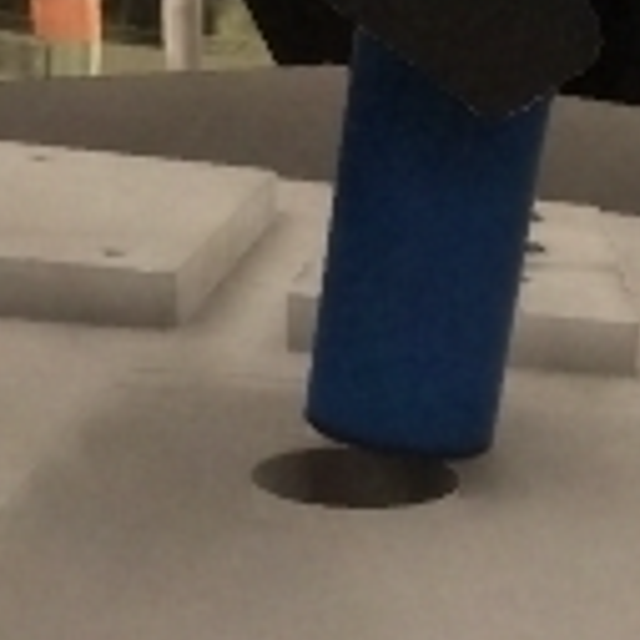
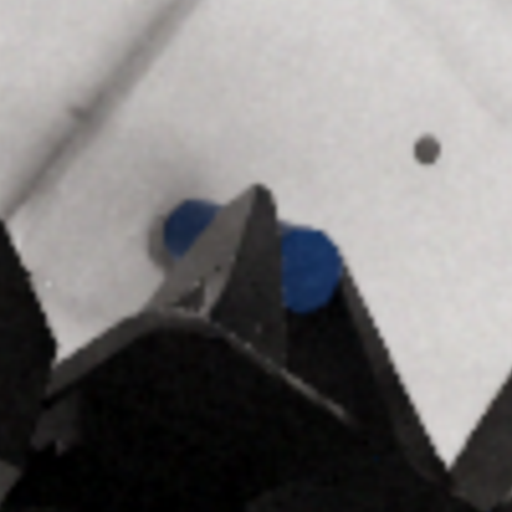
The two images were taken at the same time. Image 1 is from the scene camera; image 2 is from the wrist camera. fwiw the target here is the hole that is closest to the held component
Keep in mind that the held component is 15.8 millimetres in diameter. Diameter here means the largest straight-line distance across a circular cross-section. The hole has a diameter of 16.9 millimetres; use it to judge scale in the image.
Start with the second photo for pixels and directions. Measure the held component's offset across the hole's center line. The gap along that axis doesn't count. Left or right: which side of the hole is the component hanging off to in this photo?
right
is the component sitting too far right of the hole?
yes
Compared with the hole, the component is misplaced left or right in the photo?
Right
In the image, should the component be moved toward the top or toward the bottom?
Bottom
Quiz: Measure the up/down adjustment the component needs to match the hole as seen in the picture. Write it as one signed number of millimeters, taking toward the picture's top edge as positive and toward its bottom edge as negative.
-3 mm
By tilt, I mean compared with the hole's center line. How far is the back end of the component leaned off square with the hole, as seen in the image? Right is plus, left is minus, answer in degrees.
3°
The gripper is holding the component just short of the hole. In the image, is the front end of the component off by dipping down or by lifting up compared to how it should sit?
down
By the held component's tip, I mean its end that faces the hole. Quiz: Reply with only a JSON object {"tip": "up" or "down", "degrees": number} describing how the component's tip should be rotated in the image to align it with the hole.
{"tip": "up", "degrees": 6}
